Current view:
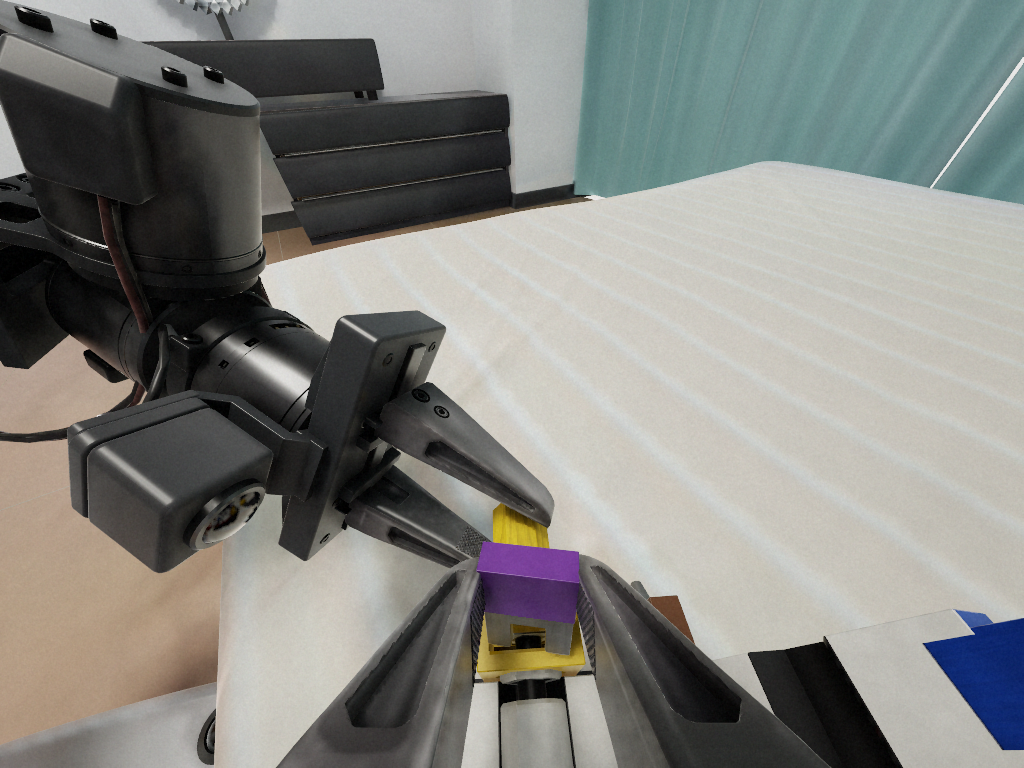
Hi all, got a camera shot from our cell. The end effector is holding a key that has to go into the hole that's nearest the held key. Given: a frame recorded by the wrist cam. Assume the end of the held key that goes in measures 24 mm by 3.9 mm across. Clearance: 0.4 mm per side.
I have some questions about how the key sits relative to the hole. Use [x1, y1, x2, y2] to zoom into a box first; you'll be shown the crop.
[390, 530, 590, 730]
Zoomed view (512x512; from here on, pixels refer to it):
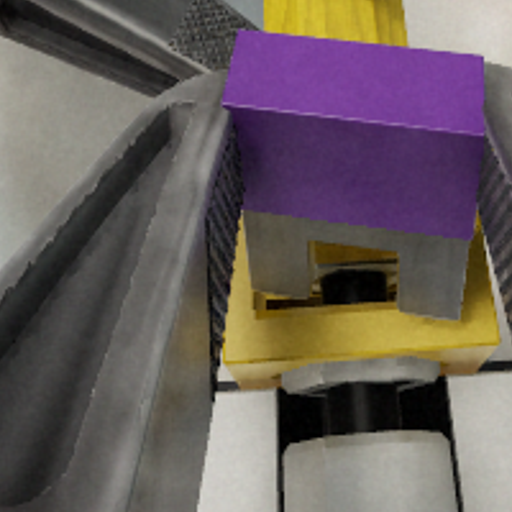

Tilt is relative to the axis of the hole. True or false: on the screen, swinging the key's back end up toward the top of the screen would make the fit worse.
True

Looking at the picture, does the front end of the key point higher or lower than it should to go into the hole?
lower

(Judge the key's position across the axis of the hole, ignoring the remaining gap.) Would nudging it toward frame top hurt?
No

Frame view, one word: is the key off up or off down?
down

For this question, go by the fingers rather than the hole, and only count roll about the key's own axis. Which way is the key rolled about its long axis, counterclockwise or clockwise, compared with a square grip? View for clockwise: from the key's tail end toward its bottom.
Clockwise

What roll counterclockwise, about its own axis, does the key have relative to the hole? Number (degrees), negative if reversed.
-10

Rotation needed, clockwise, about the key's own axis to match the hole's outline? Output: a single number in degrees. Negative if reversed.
-10

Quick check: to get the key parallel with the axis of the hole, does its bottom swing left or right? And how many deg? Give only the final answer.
0 deg
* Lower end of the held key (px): [355, 298]
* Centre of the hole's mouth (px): [356, 276]
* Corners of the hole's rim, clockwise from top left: [254, 251], [454, 237], [464, 302], [254, 317]
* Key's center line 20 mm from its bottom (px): [355, 207]
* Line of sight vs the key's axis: 22 deg
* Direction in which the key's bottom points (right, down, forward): [0.02, 0.87, 0.49]
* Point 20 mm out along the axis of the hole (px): [359, 237]

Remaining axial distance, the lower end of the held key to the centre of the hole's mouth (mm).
Hard to tell when looking along the axis: roughly 0 to 8 mm. A look from the side would help.
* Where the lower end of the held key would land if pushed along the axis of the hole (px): [354, 300]
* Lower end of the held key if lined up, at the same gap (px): [357, 275]
